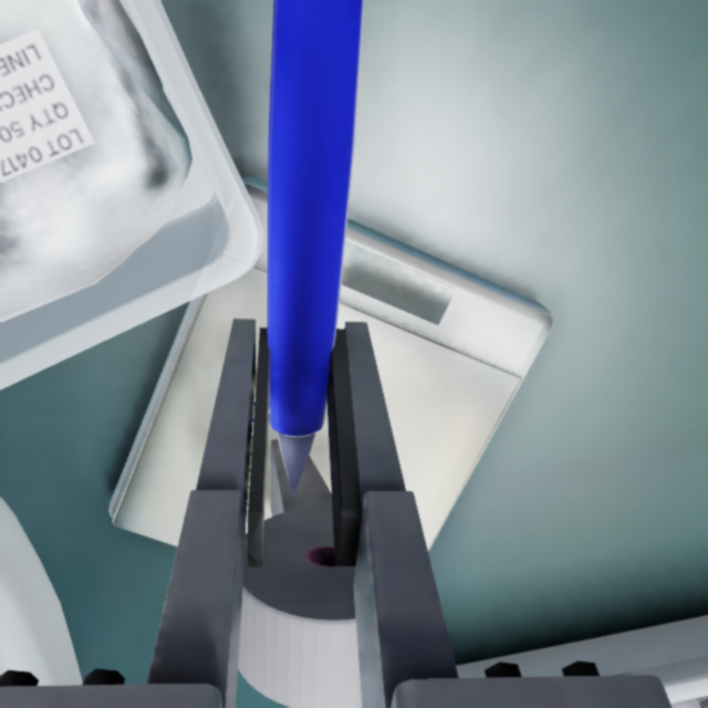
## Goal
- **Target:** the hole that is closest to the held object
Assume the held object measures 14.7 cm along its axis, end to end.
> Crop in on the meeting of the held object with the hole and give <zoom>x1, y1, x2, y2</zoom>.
<zoom>150, 340, 470, 660</zoom>
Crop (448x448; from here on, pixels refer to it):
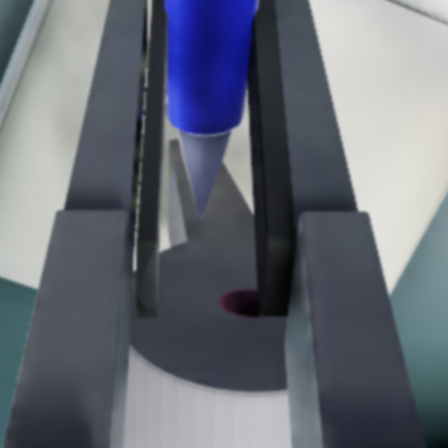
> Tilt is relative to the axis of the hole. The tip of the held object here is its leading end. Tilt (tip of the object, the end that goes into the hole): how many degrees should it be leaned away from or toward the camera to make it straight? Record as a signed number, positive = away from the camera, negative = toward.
-27°
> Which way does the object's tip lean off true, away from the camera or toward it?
Away
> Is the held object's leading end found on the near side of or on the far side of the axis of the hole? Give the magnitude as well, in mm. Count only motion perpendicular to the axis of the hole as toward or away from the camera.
7.4 mm to the near side
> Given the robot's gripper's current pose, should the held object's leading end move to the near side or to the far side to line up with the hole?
Far side
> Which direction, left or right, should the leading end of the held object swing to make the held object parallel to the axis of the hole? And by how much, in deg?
2° right
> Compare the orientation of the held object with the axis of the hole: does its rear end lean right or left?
Right
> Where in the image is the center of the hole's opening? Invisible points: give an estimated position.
(252, 303)
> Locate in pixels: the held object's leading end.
(200, 218)
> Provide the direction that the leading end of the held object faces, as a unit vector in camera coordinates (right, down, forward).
[-0.09, 0.68, 0.72]
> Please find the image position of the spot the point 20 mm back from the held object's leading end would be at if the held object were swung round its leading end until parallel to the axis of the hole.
(202, 103)
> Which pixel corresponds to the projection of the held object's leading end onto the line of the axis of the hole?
(256, 196)
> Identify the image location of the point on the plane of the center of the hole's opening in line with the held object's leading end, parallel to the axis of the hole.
(197, 328)
